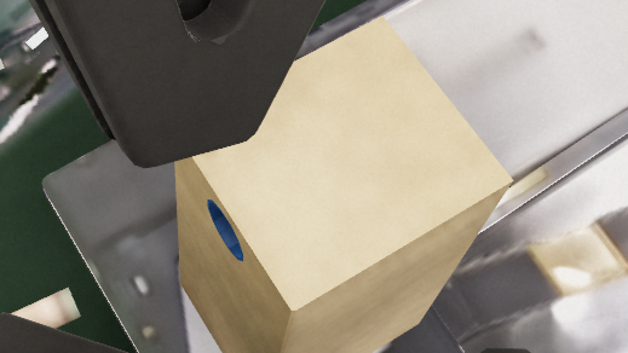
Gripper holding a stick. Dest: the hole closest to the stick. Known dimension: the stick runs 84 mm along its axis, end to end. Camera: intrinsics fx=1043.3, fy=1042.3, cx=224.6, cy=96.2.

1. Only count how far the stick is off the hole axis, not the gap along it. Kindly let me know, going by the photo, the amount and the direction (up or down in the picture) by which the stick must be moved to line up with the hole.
Down, 1.7 mm
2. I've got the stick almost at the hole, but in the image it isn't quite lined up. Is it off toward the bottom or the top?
top
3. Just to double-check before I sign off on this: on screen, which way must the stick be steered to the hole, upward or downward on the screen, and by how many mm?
Downward, 1.7 mm
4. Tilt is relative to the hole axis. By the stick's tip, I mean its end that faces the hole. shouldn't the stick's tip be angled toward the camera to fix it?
no
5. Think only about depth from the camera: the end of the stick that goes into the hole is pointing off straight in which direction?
Toward the camera
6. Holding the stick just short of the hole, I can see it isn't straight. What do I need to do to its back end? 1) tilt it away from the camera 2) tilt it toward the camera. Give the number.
2
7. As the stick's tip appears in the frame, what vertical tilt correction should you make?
Tip tilted up
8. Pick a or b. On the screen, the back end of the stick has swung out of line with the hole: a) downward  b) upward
b
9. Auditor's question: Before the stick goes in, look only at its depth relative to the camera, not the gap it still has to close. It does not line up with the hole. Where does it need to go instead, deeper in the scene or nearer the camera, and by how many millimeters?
Deeper in the scene, 1.9 mm
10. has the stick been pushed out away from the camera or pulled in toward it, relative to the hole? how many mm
pulled in toward the camera, 1.9 mm
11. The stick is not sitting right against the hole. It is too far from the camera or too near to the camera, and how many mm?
Too near to the camera, by 1.9 mm.
